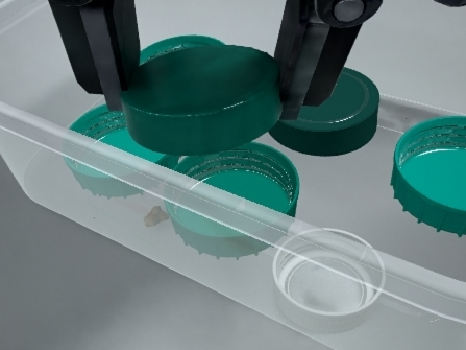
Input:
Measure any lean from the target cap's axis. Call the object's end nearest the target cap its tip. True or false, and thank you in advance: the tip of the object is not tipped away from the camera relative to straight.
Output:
True
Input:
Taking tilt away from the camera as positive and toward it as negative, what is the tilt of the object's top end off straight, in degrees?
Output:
+8.5°
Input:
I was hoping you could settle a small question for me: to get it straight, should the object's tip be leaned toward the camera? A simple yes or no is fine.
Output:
No
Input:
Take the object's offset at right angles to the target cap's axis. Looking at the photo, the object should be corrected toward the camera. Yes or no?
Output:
Yes
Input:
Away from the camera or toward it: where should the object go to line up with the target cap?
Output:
Toward it
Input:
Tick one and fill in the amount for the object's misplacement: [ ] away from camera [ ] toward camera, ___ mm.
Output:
Away from camera, 3.6 mm
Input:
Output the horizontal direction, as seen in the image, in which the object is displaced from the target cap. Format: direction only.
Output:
left
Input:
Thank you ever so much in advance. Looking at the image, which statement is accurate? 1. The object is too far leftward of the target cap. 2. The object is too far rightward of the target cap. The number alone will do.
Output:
1
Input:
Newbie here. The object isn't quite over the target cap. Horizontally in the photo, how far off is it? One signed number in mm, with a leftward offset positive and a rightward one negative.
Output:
+4.6 mm
